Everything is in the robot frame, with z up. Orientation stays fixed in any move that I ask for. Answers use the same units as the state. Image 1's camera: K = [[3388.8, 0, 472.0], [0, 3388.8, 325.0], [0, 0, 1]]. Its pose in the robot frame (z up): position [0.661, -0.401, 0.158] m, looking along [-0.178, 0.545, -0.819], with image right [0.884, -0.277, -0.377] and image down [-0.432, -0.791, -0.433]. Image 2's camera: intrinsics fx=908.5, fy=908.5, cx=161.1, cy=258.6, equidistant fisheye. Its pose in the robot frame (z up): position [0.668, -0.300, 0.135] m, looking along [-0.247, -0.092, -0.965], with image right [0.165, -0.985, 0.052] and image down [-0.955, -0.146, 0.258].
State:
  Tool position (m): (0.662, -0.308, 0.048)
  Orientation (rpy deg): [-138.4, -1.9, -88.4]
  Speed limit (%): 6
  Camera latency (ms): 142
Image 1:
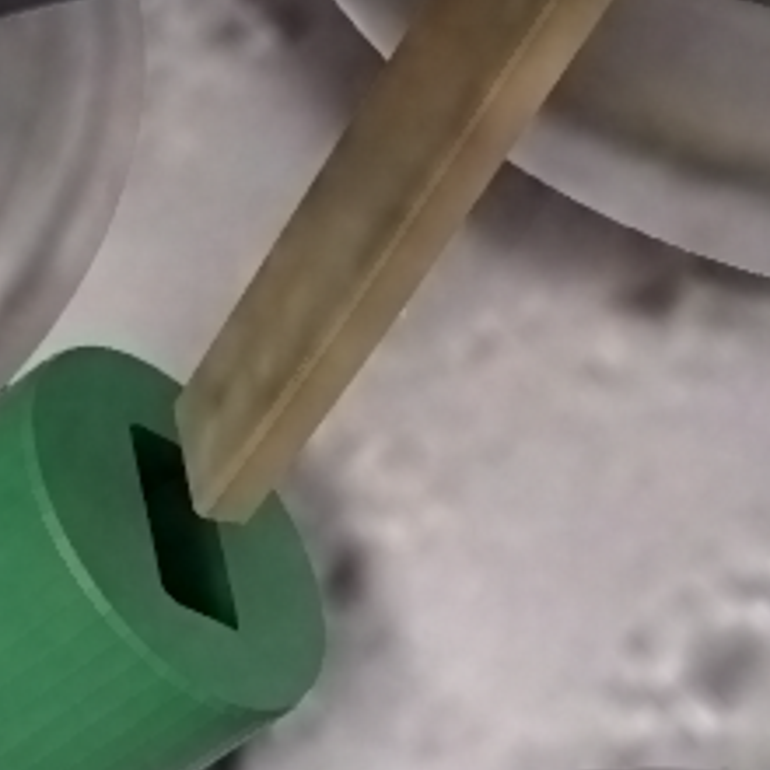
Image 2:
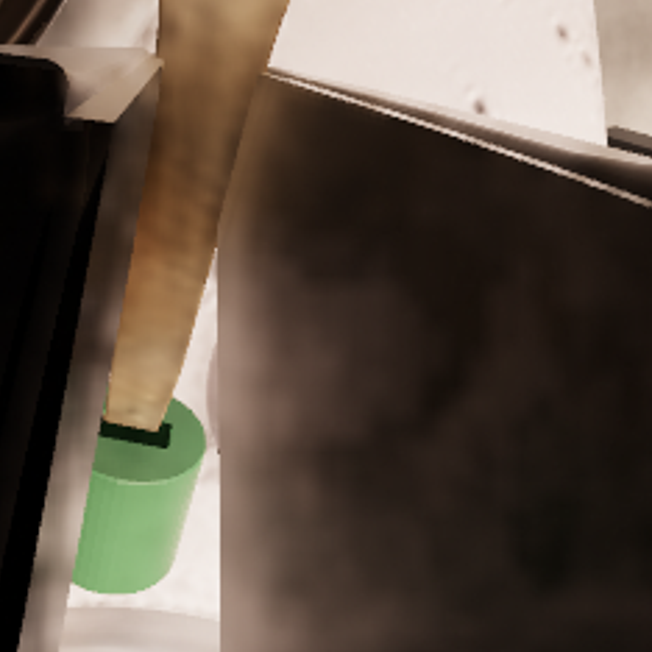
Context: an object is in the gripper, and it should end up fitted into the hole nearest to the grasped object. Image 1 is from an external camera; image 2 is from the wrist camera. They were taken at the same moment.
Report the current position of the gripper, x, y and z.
(0.662, -0.308, 0.048)
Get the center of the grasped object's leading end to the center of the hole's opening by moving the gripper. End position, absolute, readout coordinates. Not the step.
(0.659, -0.308, 0.044)
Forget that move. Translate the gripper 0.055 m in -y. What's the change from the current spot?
(0.000, -0.055, 0.000)
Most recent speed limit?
6%
